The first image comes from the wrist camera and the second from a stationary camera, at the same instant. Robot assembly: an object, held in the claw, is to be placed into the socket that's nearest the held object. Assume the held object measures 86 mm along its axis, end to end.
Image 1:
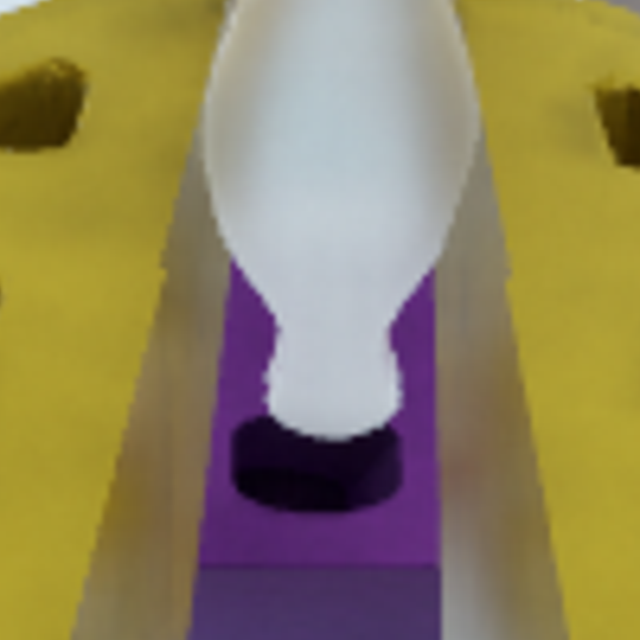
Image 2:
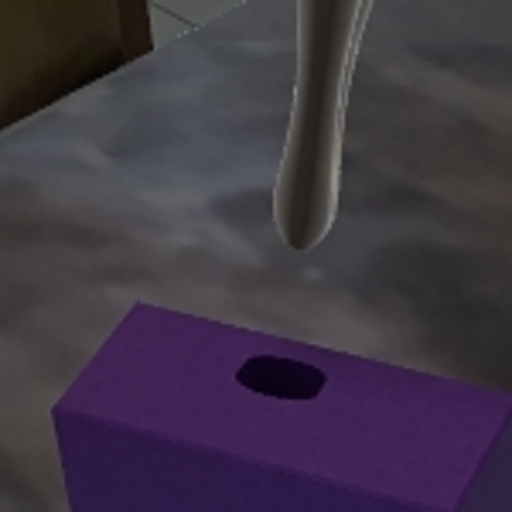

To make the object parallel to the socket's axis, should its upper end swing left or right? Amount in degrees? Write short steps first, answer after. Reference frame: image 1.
Bottom at [333, 415]
50 mm back along its center line: [336, 52]
If it were straight, that would be at [620, 36]
The difference has a component of 279.6 px left
At about 29.99 px/mm, that's 279.6 / 29.99 = 9.3 mm
Its upper end leans asin(9.3 / 50) = 11° that way, so its bottom points right
So: 11 deg right
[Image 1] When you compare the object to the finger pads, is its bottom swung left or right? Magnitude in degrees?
1 deg right
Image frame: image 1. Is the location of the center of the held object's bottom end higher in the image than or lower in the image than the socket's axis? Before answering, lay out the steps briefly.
Bottom at [333, 415], socket at [316, 461]
Gap along the axis ≈ 17.2 mm
Pushed straight in, it lands at [273, 489]
Its miss has a component of 29.6 px down in the image
Scale that way ≈ 16.99 px/mm
Offset = 29.6 / 16.99 = 1.7 mm
So: lower
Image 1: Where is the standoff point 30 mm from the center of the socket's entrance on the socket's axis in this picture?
[438, 311]
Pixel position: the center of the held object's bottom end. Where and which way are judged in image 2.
[299, 241]
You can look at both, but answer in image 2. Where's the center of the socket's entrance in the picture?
[281, 377]
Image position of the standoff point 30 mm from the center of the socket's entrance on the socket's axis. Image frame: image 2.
[260, 137]
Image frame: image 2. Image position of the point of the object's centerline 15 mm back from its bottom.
[317, 120]
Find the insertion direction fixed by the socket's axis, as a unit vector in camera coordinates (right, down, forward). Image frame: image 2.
[0.04, 0.70, 0.71]
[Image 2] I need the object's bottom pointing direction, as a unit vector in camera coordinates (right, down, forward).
[-0.14, 0.65, 0.75]
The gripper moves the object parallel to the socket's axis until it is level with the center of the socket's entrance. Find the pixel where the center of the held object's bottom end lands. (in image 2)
[309, 373]
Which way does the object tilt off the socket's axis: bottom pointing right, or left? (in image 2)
left
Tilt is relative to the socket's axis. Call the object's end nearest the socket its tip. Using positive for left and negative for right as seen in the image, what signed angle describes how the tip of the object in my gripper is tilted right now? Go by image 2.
10°
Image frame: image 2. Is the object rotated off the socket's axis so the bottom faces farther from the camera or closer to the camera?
farther
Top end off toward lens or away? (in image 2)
toward
